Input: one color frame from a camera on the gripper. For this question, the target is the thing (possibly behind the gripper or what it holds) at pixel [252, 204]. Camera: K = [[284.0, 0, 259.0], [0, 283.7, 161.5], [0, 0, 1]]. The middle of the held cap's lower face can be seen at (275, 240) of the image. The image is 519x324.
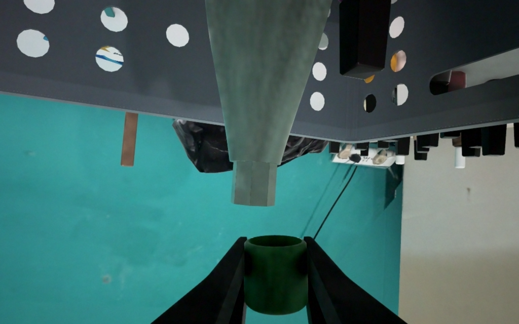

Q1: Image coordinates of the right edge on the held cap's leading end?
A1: (306, 240)
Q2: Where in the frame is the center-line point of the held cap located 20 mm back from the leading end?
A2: (275, 296)
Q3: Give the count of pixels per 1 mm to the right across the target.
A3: 2.4
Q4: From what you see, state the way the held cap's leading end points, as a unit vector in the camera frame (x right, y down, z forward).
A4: [-0.01, -1.00, 0.06]
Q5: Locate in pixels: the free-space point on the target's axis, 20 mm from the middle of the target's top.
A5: (249, 253)
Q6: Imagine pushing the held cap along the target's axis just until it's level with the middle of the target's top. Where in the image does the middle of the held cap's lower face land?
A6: (277, 208)
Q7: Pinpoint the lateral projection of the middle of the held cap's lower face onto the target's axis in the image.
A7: (250, 232)
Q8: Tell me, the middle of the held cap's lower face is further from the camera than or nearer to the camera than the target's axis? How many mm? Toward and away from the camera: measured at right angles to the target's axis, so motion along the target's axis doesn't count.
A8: Hard to tell from this view: somewhere between 25.0 mm nearer and 7.0 mm nearer. I'd look again from closer, or from another side.
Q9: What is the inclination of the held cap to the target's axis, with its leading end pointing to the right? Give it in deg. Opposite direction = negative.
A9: -4
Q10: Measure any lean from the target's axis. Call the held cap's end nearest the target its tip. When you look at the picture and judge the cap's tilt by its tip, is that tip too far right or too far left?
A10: The tip is too far left.
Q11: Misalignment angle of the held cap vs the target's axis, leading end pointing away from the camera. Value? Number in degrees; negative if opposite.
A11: 0
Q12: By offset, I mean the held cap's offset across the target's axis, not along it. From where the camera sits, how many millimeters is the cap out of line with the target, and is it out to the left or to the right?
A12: 9.6 mm, to the right
